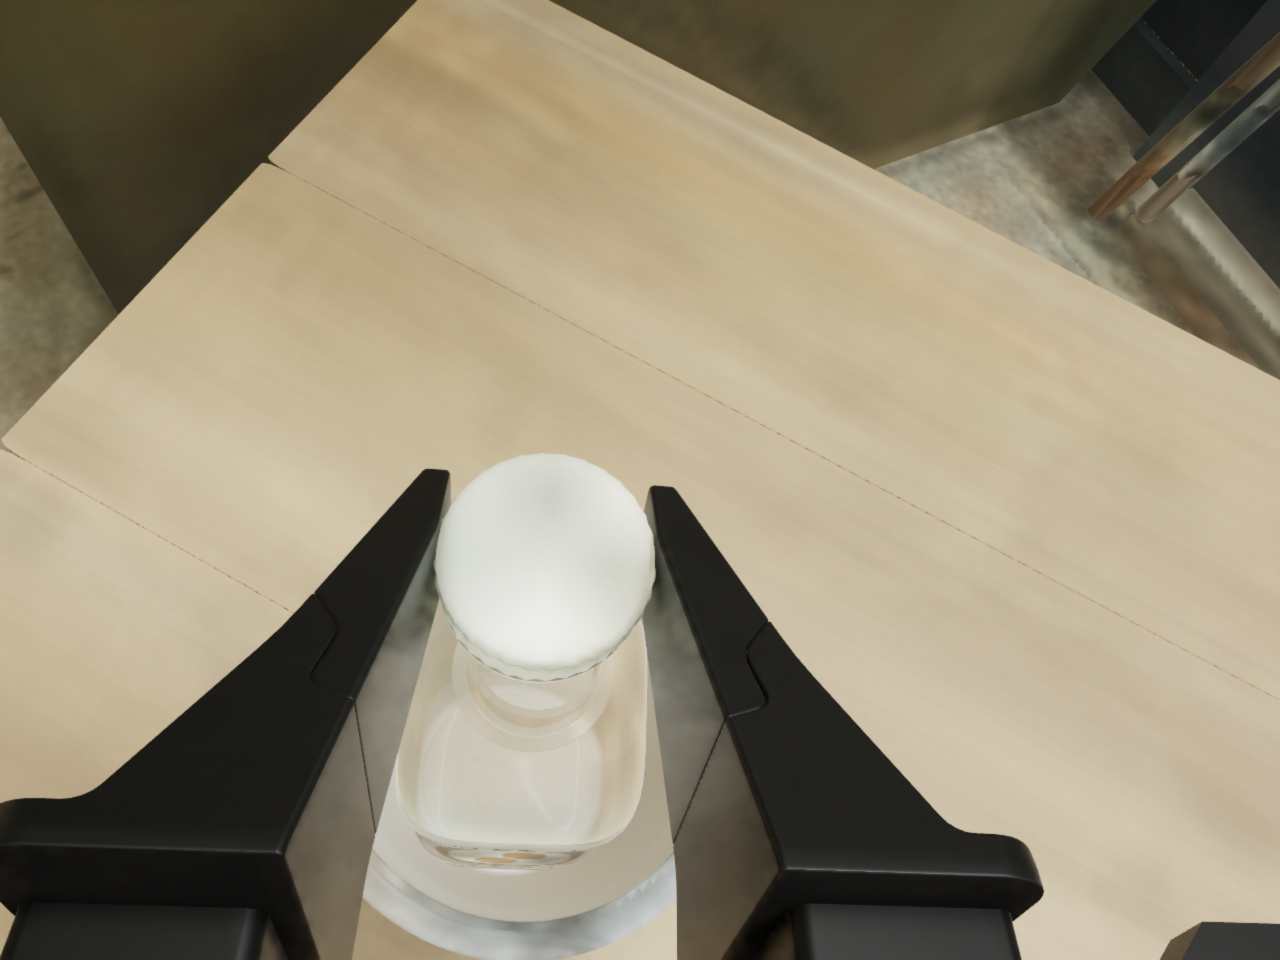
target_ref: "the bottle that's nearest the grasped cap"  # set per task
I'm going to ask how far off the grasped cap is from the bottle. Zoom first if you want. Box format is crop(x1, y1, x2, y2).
crop(420, 450, 780, 810)
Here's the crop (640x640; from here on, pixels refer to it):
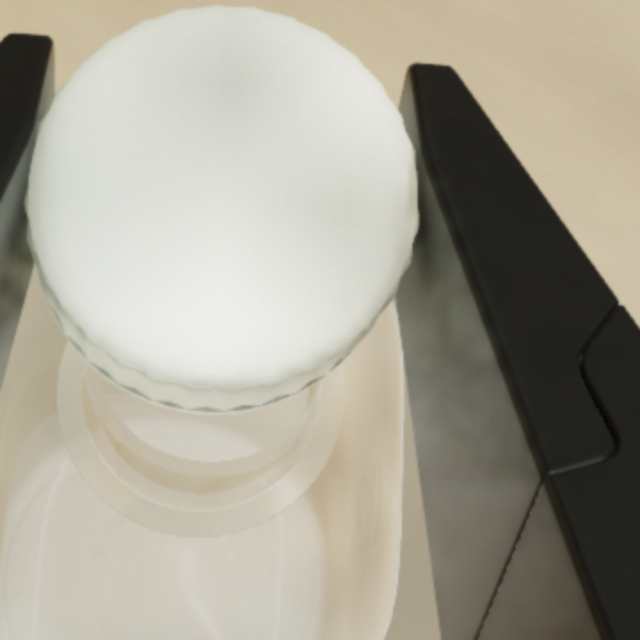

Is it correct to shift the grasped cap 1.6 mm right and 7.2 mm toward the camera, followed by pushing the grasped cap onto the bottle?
No. Tilt the grasped cap's rear end 7° away from the camera, pivoting on its lower end. Then make that move, and guide it straight on.
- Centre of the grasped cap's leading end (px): [216, 234]
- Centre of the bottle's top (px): [211, 345]
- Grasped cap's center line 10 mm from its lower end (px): [221, 212]
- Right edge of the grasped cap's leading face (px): [390, 268]
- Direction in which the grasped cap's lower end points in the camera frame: [-0.13, 0.28, 0.95]
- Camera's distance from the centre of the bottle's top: 17.3 cm

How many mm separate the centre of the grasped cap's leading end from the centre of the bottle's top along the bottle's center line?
Hard to tell from nearly end-on: roughly 0 to 17 mm. A side view would settle it.
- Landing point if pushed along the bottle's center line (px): [209, 270]
